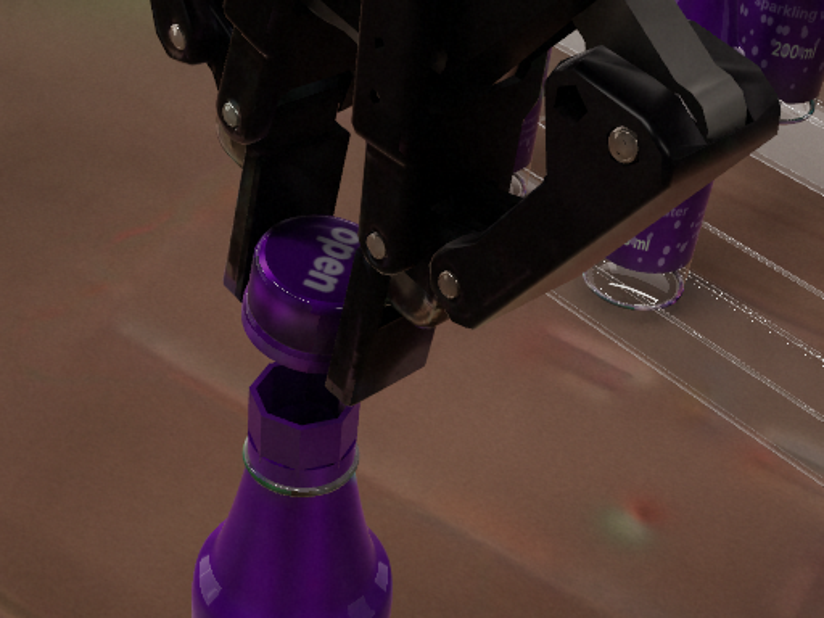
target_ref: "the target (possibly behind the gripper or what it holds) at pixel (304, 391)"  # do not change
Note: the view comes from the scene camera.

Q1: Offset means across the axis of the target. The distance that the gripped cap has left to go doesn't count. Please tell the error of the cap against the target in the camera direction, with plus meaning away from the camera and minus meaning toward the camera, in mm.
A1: -5 mm
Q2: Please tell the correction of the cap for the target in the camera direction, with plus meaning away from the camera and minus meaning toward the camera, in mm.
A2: +5 mm
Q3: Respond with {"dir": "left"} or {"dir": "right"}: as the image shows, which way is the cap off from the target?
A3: {"dir": "right"}
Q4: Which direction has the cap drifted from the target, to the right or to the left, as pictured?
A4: It has drifted to the right.
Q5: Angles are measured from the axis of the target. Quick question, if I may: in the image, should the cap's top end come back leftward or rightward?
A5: It should come back 6° leftward.
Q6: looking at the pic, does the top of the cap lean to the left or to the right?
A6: right
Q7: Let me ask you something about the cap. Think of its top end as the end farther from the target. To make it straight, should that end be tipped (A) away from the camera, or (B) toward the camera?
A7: A
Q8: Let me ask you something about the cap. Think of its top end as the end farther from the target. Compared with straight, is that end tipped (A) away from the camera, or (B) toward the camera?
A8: B
